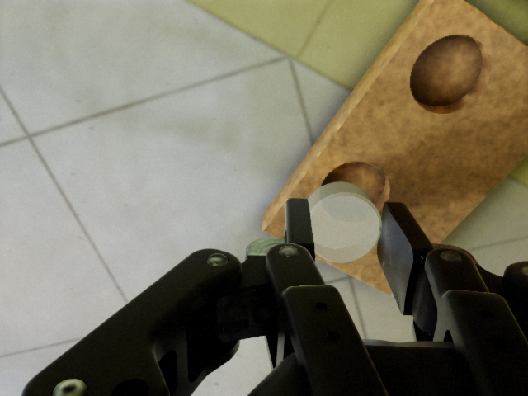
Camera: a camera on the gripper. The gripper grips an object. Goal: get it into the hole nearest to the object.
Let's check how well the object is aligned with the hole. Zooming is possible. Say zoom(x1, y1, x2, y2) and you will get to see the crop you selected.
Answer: zoom(230, 120, 410, 300)
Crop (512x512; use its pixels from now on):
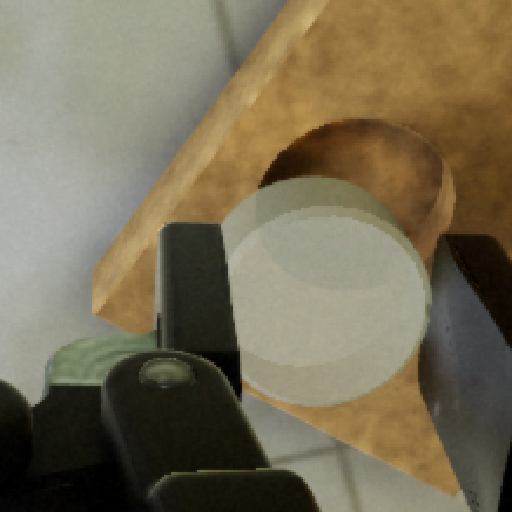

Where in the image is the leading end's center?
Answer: (307, 273)

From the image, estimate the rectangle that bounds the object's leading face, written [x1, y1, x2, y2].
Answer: [205, 176, 409, 365]

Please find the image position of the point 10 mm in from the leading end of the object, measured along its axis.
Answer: (319, 302)

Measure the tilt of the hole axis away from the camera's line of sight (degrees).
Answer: 31 deg

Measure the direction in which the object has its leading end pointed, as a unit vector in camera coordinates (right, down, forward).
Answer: [0.00, -0.33, 0.94]

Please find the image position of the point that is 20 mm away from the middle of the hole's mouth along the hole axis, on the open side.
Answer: (379, 285)

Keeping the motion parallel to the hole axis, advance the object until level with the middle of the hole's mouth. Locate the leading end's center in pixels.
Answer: (295, 223)

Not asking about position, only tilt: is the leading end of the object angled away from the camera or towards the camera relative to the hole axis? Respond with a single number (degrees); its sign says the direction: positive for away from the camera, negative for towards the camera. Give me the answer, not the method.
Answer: +10
